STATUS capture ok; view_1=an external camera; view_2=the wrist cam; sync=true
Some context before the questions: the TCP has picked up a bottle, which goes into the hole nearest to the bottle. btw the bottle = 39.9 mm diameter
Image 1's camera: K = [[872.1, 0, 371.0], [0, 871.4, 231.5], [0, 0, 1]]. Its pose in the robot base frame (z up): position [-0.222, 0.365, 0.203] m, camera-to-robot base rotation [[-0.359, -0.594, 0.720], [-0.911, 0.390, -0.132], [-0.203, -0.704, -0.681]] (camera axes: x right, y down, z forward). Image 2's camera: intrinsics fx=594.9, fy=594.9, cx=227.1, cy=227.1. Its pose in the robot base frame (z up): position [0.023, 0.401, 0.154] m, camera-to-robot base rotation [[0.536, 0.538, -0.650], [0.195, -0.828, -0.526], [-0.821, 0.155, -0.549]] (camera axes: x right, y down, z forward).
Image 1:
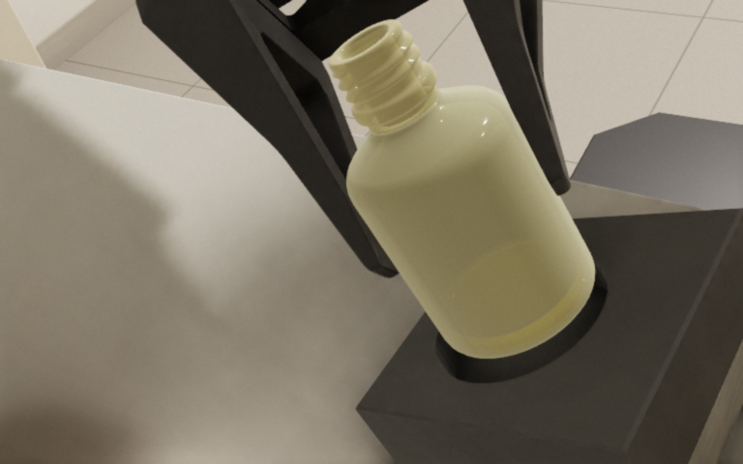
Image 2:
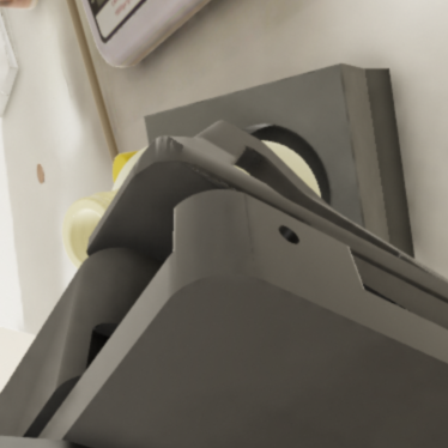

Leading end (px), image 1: [519, 300]
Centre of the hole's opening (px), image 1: [518, 313]
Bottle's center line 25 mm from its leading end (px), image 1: [471, 222]
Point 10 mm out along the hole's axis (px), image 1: [499, 282]
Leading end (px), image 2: [265, 205]
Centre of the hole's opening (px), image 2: [264, 196]
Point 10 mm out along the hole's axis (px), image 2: [247, 199]
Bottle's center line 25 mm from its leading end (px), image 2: [220, 213]
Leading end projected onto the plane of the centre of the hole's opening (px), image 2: [267, 205]
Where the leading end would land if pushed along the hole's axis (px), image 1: [521, 304]
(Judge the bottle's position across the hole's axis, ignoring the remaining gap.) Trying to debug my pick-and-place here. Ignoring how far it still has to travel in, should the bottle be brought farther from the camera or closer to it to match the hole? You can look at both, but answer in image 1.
Closer
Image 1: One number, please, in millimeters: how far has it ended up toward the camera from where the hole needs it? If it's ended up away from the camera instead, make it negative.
-2.6 mm
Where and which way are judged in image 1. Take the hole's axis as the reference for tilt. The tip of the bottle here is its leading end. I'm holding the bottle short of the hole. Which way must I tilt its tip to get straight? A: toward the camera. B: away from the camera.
A
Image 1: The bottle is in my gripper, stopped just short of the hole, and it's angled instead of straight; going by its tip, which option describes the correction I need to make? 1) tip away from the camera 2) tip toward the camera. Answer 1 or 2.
2
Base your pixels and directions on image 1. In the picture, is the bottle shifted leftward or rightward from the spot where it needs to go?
It's shifted rightward.
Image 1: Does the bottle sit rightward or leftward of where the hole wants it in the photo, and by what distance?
Rightward, 1.8 mm
